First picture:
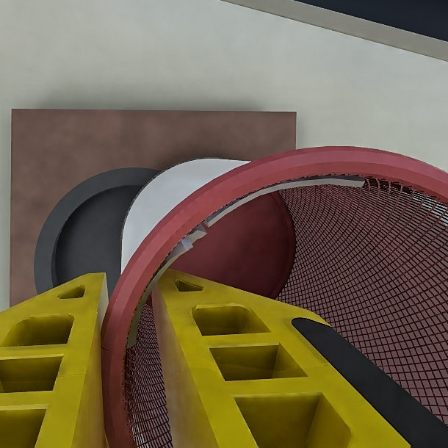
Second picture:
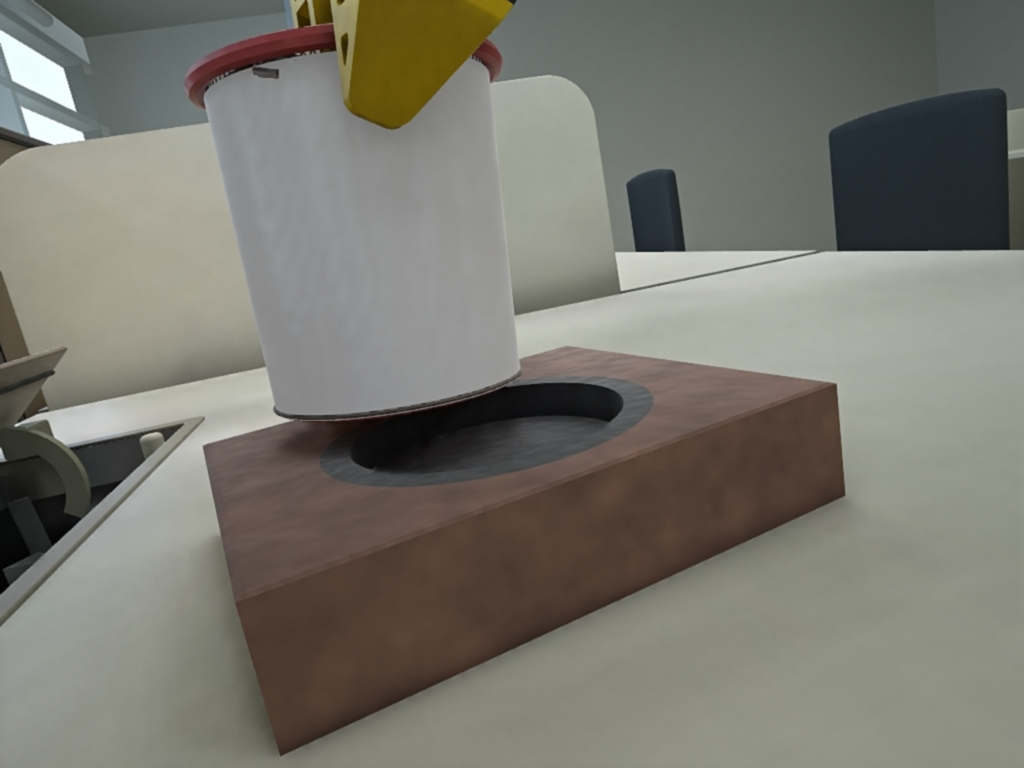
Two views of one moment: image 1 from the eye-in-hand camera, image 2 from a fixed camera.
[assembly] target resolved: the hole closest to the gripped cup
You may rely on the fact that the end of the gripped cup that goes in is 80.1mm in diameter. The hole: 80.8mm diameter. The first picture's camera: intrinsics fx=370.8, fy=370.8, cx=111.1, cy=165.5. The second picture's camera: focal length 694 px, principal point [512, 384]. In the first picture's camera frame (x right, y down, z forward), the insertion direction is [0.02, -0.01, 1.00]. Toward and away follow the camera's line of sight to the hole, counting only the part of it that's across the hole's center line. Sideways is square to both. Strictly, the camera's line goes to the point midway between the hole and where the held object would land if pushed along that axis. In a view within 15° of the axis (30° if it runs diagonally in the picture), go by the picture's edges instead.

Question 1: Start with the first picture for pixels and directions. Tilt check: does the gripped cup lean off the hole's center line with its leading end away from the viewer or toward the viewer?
toward
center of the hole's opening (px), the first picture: [134, 268]
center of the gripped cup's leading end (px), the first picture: [207, 244]
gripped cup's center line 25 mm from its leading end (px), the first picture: [223, 262]
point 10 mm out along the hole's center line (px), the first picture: [135, 274]
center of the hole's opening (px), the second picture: [486, 420]
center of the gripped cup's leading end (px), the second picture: [401, 391]
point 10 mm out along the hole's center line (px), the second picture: [480, 388]
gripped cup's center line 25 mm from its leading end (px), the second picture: [389, 315]
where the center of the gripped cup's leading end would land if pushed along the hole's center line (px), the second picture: [407, 415]
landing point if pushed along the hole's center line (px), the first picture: [203, 240]
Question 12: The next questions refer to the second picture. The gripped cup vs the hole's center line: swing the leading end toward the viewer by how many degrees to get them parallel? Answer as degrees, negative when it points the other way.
-2
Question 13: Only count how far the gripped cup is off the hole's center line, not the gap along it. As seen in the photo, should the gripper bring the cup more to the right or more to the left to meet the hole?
It should bring it more to the right.
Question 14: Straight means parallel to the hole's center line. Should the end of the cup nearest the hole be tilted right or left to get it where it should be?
right
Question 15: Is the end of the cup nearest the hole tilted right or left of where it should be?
left
